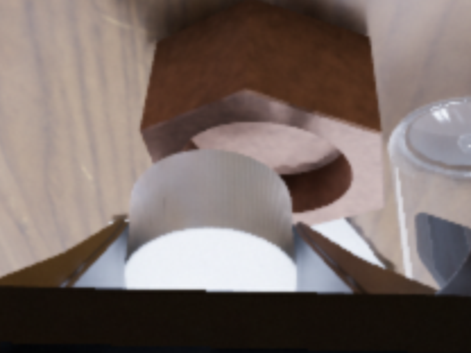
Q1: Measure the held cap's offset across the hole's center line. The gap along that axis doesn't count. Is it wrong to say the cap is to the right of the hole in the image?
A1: Yes
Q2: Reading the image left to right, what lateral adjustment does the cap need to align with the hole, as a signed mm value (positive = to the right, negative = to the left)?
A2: +12.5 mm
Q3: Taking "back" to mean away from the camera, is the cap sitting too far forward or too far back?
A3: too far forward
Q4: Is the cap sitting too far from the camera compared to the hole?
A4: No
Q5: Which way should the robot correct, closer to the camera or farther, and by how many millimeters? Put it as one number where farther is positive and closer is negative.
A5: +5.6 mm
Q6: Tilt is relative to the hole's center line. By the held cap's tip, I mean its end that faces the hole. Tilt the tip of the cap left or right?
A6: Right
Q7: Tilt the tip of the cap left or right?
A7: Right
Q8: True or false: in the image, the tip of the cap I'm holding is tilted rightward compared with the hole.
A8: False
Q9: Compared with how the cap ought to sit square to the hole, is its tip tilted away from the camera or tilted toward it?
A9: Away from the camera
